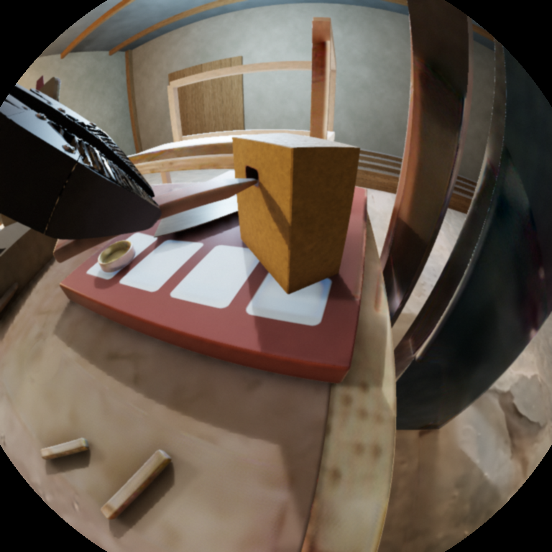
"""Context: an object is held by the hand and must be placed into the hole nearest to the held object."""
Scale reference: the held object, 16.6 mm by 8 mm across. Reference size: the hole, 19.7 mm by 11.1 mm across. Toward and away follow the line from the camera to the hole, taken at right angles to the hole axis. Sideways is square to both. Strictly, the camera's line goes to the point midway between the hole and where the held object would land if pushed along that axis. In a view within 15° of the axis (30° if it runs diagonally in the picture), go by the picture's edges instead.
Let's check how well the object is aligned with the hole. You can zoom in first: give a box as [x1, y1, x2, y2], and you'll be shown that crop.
[160, 120, 290, 250]
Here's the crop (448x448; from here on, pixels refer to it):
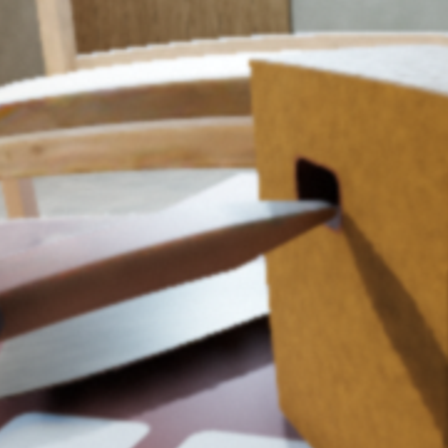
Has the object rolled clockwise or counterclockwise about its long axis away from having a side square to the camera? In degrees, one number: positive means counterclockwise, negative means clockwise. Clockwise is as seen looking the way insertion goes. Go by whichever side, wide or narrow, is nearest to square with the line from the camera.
-24
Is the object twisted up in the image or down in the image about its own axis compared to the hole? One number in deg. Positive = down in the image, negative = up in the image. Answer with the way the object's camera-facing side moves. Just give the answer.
5
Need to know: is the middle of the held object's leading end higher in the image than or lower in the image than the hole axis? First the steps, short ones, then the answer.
Leading end at [334, 208], hole at [317, 192]
Gap along the axis ≈ 0.6 mm
Pushed straight in, it lands at [337, 208]
Its miss has a component of 18.9 px down in the image
Scale that way ≈ 5.41 px/mm
Offset = 18.9 / 5.41 = 3.5 mm
Answer: lower
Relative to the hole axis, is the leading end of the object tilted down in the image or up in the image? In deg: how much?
up, 1 degree
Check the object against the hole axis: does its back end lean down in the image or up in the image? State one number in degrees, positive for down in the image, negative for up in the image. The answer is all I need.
1
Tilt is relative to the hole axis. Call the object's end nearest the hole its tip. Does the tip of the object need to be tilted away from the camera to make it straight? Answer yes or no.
no
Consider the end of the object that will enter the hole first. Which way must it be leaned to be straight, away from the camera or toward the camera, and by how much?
Toward the camera, 5°
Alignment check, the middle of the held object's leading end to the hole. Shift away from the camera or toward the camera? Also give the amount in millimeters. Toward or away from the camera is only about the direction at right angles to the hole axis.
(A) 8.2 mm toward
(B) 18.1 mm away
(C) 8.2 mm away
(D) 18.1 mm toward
C
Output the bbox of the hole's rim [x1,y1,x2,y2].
[296, 157, 340, 229]
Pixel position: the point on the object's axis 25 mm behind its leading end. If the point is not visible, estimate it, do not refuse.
[200, 239]
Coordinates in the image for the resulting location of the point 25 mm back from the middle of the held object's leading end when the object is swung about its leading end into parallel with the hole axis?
[196, 236]
